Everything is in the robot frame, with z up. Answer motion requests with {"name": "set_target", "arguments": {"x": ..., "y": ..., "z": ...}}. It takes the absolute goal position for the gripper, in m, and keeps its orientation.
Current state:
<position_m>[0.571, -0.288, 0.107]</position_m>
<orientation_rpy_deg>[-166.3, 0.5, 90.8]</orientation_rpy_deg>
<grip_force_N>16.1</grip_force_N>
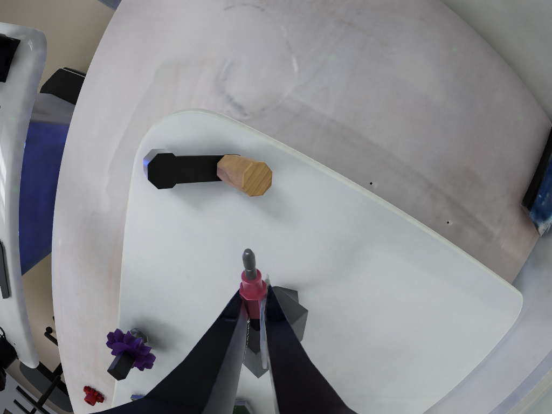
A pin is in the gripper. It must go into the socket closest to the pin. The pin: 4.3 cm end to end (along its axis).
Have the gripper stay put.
{"name": "set_target", "arguments": {"x": 0.571, "y": -0.288, "z": 0.107}}
